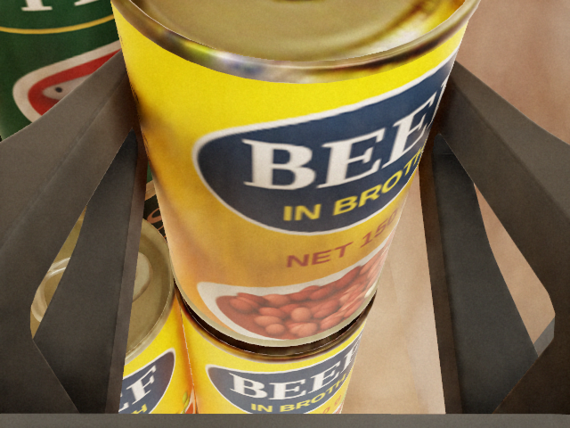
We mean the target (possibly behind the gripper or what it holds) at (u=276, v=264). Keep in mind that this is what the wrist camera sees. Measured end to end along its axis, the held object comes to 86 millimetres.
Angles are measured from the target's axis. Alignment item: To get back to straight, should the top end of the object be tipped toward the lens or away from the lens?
The top end should be tipped 6° away from the lens.
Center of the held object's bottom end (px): (277, 246)
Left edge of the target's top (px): (172, 259)
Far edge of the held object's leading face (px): (282, 161)
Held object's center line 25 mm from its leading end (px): (280, 188)
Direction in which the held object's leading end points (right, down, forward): [-0.04, 0.54, 0.84]
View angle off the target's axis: 34°
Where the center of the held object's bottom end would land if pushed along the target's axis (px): (276, 265)
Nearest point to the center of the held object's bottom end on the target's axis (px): (277, 245)
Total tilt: 6°
